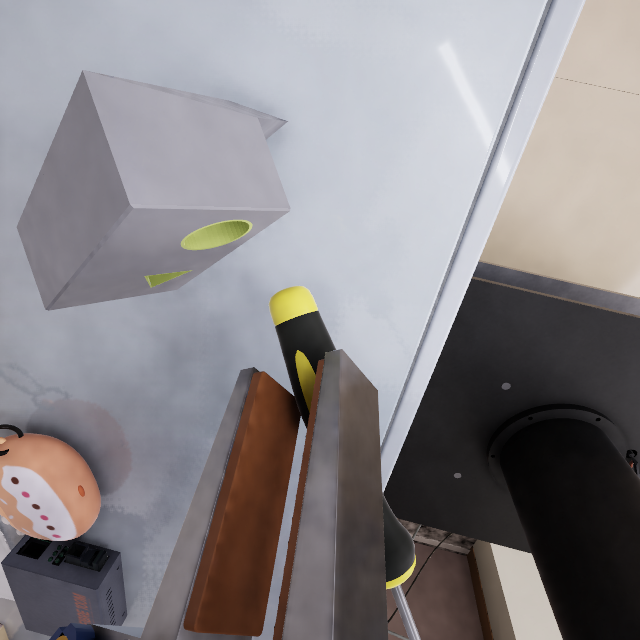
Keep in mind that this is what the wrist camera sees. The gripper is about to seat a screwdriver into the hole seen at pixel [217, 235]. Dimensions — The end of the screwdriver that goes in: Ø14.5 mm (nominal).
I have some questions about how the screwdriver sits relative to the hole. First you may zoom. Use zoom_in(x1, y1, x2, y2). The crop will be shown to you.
zoom_in(150, 170, 360, 380)
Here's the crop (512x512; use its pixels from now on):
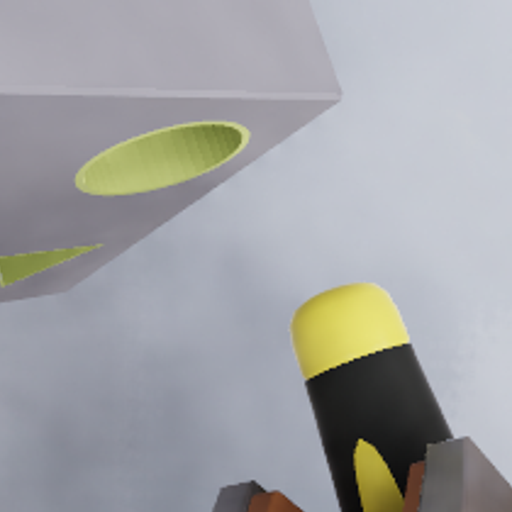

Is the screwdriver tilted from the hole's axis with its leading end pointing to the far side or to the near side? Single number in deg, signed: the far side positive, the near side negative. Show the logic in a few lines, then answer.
If it were straight, the screwdriver would be seen about 83° from end-on
It's seen about 80° from end-on
Its tail end leans 83 - 80 = 3° to the near side, so its leading end points to the far side
Final answer: +3

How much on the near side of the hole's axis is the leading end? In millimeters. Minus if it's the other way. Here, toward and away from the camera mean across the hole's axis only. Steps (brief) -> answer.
Leading end at (331, 291), hole at (164, 160)
Gap along the axis ≈ 18.1 mm
Pushed straight in, it lands at (280, 150)
Its miss has a component of 25.9 px to the far side
Scale that way ≈ 2.66 px/mm
Offset = 25.9 / 2.66 = 9.7 mm
Final answer: -9.7

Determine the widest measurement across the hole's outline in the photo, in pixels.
165 px

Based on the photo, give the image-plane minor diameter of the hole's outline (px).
52 px

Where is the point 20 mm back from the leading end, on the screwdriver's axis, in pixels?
(389, 447)

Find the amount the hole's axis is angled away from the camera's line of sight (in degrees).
72°

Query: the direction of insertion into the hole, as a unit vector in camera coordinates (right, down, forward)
[-0.34, -0.94, 0.02]

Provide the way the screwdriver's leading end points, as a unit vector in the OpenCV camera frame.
[-0.35, -0.93, 0.07]

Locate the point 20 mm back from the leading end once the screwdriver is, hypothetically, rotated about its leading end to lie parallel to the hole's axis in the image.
(387, 448)
